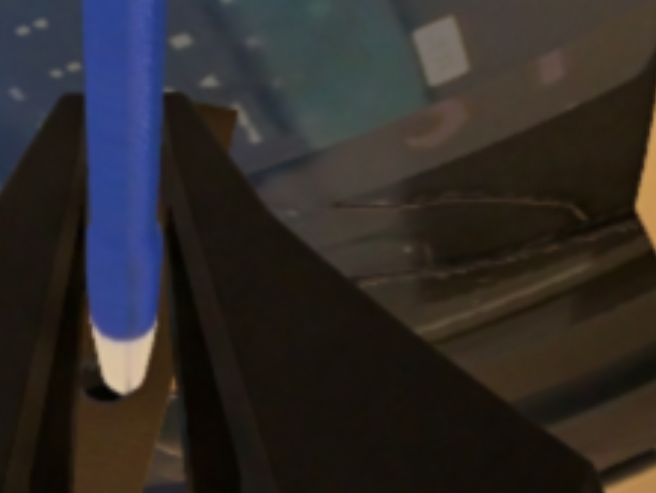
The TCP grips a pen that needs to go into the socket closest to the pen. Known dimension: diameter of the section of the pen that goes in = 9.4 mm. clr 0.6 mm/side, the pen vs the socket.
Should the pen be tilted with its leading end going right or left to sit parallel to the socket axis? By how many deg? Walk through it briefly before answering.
Leading end at [123, 388]
50 mm back along its center line: [123, 272]
If it were straight, that would be at [143, 272]
The difference has a component of 20.0 px left
At about 6.25 px/mm, that's 20.0 / 6.25 = 3.2 mm
Its tail end leans asin(3.2 / 50) = 4° that way, so its leading end points right
So: 4° left
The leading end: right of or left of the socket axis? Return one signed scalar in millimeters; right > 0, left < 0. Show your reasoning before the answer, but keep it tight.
Leading end at [123, 388], socket at [105, 380]
Gap along the axis ≈ 0.3 mm
Pushed straight in, it lands at [123, 388]
Its miss has a component of 19.4 px right
Scale that way ≈ 4.84 px/mm
Offset = 19.4 / 4.84 = 4.0 mm
So: 4.0
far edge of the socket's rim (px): [108, 359]
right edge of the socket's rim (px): [130, 383]
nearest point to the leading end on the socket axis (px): [105, 380]
